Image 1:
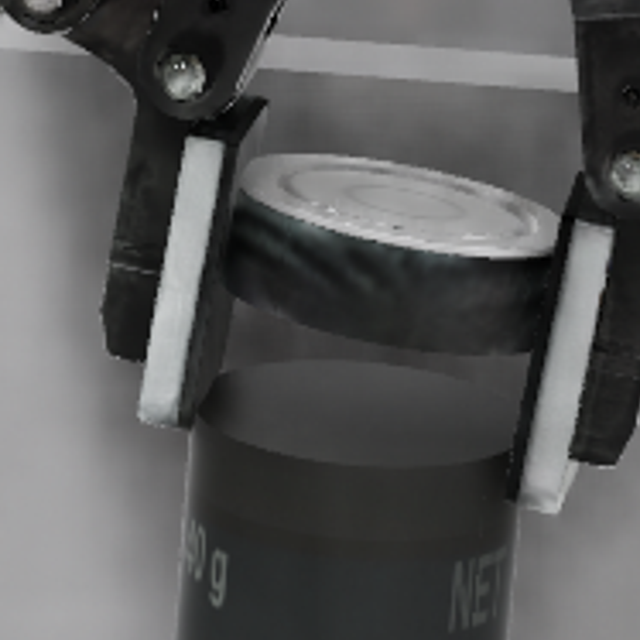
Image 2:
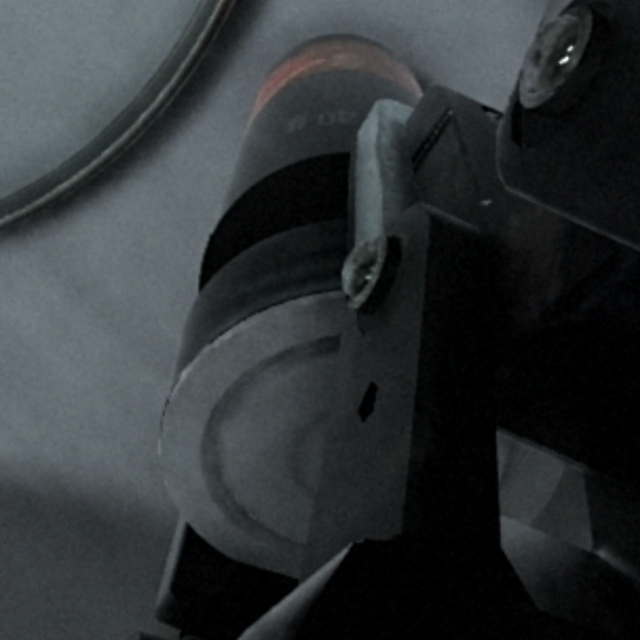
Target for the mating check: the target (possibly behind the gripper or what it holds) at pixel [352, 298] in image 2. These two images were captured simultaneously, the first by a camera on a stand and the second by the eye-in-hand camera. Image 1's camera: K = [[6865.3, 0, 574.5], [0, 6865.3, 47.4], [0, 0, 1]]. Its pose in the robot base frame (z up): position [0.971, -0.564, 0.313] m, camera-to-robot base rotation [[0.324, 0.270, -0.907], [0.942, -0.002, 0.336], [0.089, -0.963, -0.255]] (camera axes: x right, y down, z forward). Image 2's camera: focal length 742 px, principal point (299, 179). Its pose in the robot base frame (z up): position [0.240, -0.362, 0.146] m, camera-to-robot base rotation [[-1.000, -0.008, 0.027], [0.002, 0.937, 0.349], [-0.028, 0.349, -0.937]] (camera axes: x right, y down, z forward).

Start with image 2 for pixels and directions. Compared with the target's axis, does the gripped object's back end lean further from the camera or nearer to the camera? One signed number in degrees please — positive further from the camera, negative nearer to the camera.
7

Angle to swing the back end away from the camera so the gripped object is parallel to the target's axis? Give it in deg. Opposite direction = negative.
-7

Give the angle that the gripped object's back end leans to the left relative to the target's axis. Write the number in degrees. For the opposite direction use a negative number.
-1

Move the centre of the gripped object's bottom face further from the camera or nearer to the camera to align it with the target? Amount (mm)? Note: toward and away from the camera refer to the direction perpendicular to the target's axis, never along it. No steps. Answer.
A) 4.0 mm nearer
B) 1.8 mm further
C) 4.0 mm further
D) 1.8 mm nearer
D

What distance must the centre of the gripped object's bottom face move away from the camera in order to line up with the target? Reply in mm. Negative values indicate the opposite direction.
-1.8
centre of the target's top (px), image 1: (360, 412)
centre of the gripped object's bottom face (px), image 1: (384, 305)
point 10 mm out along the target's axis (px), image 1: (367, 332)
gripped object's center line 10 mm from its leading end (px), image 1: (400, 224)
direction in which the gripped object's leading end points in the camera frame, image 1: [-0.19, 0.96, 0.19]
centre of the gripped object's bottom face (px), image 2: (354, 370)
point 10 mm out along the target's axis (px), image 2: (355, 340)
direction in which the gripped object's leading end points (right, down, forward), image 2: [0.00, -0.46, 0.89]
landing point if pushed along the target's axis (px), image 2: (350, 310)
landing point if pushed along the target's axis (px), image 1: (375, 412)

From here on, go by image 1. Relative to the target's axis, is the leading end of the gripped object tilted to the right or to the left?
left

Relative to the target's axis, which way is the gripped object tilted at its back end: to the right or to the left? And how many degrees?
6 degrees right
